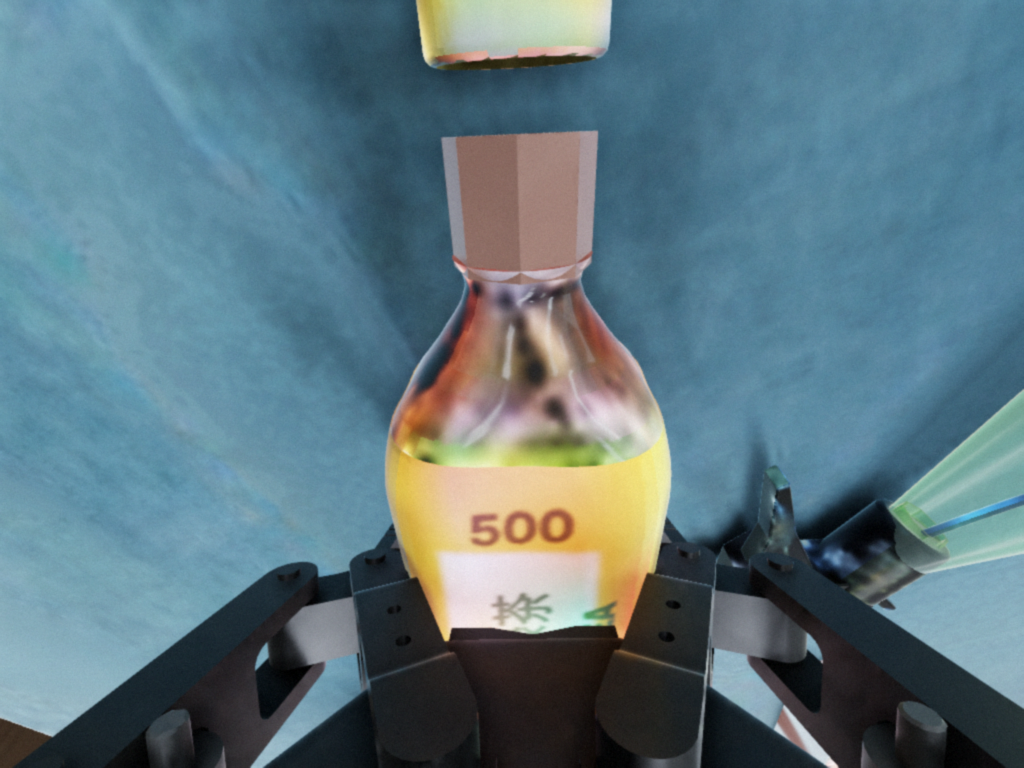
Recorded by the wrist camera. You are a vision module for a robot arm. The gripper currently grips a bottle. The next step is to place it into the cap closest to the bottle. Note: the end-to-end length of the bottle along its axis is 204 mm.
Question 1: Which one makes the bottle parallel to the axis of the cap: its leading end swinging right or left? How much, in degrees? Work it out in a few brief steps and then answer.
Leading end at (518, 134)
50 mm back along its center line: (525, 380)
If it were straight, that would be at (527, 374)
The difference has a component of 2.1 px left
At about 4.24 px/mm, that's 2.1 / 4.24 = 0.5 mm
Its tail end leans asin(0.5 / 50) = 1° that way, so its leading end points right
Final answer: 1° left

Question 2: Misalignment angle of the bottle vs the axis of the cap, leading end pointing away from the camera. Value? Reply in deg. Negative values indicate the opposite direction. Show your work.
If it were straight, the bottle would be seen about 93° from end-on
It's seen about 90° from end-on
Its tail end leans 93 - 90 = 3° towards the camera, so its leading end points away from the camera
Final answer: 3
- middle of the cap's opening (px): (516, 63)
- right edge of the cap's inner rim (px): (596, 58)
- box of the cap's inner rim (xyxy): [436, 55, 596, 69]
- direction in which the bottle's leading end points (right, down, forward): [-0.04, -0.87, -0.50]
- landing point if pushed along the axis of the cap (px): (516, 59)
